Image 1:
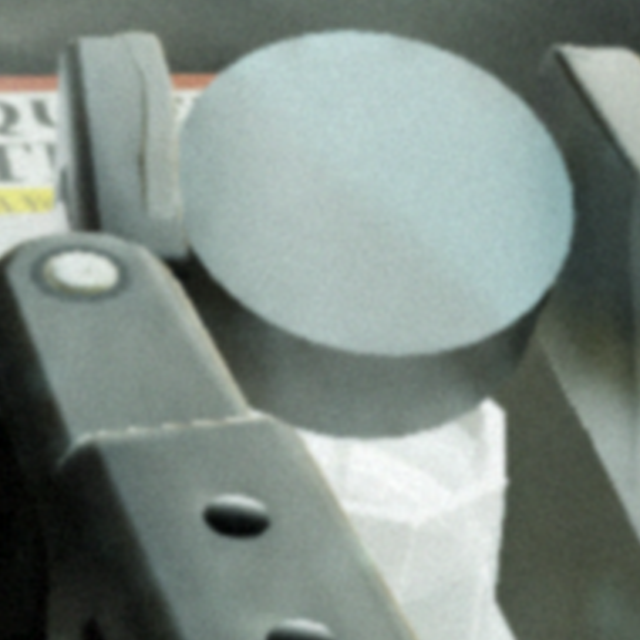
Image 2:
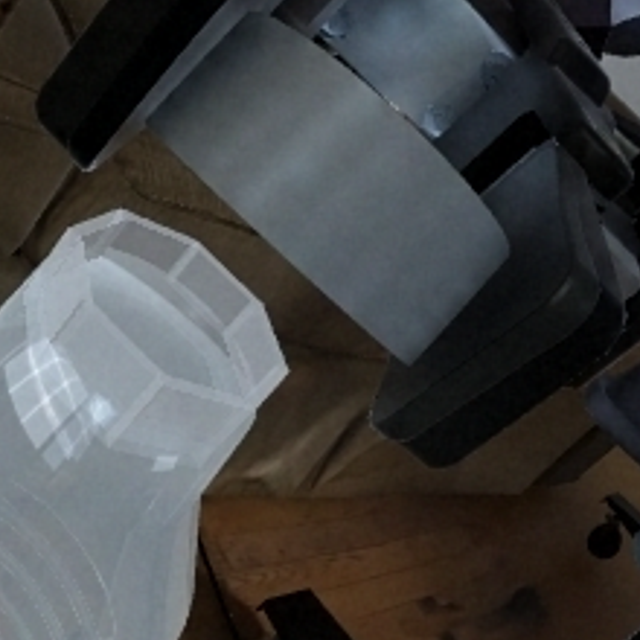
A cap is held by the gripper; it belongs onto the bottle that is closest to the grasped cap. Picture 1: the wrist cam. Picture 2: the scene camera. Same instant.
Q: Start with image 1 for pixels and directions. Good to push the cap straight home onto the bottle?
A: Not yet. Tilt the cap's top 3° to the left and 21° further from the camera, pivoting on its leading end. Shift the cap 3 mm to the right and 2 mm nearer to the camera. Then slide it straight on.
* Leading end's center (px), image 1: (345,274)
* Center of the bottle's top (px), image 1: (360,421)
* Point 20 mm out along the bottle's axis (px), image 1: (406,212)
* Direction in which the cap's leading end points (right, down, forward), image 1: [-0.01, 0.59, 0.81]
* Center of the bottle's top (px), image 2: (181,303)
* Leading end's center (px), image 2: (276,243)
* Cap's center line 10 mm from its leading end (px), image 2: (358,155)
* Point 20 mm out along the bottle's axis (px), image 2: (319,141)
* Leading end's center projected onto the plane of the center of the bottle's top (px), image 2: (195,337)
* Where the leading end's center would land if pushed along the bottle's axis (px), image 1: (321,394)
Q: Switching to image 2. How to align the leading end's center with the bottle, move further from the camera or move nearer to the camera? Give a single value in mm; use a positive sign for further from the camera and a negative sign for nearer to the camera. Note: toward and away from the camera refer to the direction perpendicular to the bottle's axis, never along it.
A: 3
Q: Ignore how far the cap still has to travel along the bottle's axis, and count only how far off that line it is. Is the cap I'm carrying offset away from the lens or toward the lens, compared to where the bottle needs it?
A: It's offset toward the lens.
